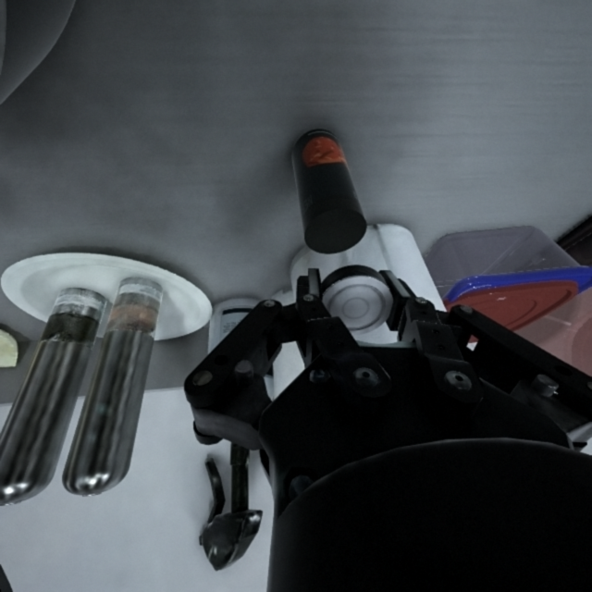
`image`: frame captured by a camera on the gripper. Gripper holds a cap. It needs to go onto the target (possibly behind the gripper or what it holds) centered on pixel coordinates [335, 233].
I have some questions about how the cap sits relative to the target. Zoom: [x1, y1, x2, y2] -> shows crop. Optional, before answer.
[270, 160, 430, 320]
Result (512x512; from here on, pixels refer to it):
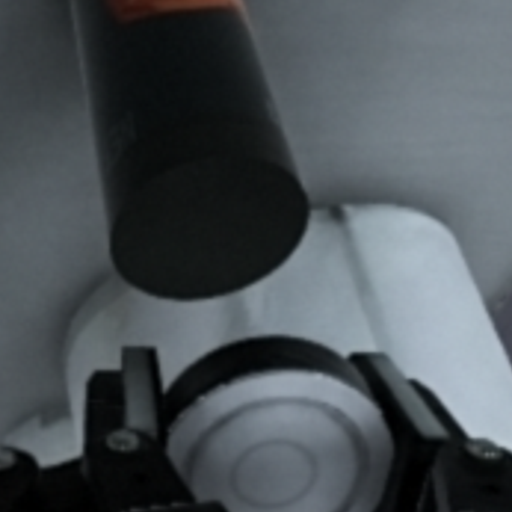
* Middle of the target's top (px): (208, 235)
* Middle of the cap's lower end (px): (261, 433)
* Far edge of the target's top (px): (223, 296)
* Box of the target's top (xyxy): [109, 154, 309, 301]
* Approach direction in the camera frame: [-0.10, -0.86, 0.51]
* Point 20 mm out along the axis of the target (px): (227, 314)
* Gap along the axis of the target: 41.4 mm
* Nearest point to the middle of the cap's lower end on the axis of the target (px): (250, 409)
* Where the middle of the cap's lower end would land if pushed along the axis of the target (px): (219, 263)
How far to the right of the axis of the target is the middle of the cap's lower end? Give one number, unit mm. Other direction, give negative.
0.8
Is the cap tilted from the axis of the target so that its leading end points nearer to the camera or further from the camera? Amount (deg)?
Further, 26°
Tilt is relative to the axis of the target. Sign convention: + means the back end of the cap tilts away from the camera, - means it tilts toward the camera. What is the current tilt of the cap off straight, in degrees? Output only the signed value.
-26
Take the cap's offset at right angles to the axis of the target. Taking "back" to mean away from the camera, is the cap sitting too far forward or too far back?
too far back
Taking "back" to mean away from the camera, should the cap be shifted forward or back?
forward
